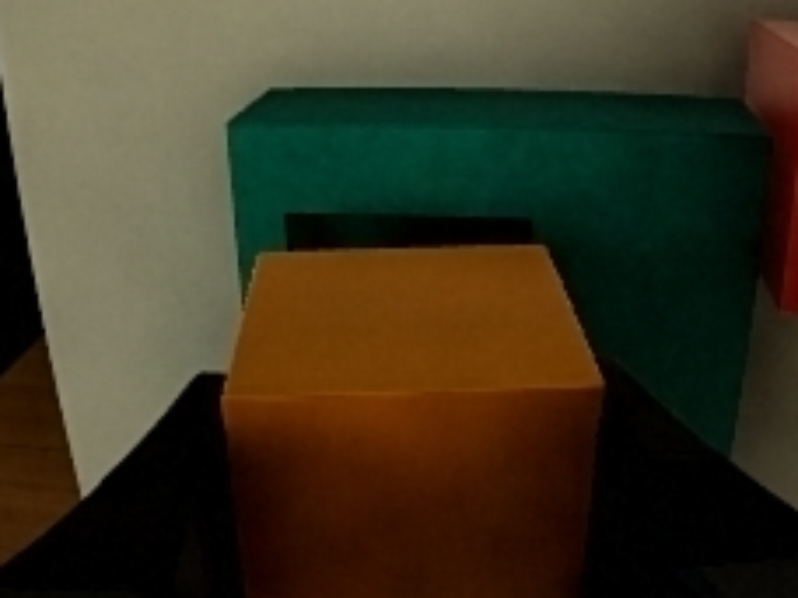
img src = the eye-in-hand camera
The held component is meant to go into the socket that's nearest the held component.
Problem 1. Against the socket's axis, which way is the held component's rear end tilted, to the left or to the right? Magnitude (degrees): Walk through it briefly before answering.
Leading end at (405, 372)
30 mm back along its center line: (412, 493)
If it were straight, that would be at (371, 489)
The difference has a component of 40.4 px to the right
At about 8.3 px/mm, that's 40.4 / 8.3 = 4.9 mm
Its rear end leans asin(4.9 / 30) = 9° that way, so its leading end points to the left
=> 9° right

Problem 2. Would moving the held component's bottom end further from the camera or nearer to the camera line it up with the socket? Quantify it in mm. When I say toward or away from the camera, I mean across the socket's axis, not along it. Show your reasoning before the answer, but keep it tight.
Leading end at (405, 372), socket at (409, 328)
Gap along the axis ≈ 23.1 mm
Pushed straight in, it lands at (423, 308)
Its miss has a component of 23.7 px nearer to the camera
Scale that way ≈ 5.31 px/mm
Offset = 23.7 / 5.31 = 4.5 mm
=> 4.5 mm further

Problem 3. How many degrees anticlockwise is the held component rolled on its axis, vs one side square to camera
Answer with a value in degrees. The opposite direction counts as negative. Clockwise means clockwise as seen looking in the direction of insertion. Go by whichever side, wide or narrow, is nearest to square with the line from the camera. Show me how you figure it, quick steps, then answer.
Across its leading end, its midline runs from (268, 376) to (540, 368)
Square to the camera, that would run from (269, 381) to (540, 363)
So it's rolled about 2° clockwise
=> -2
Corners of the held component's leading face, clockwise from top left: (257, 250), (546, 242), (533, 478), (279, 486)
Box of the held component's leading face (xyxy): [257, 242, 546, 486]
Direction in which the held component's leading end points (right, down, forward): [0.01, -0.45, 0.90]
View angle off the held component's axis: 29°
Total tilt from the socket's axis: 9°
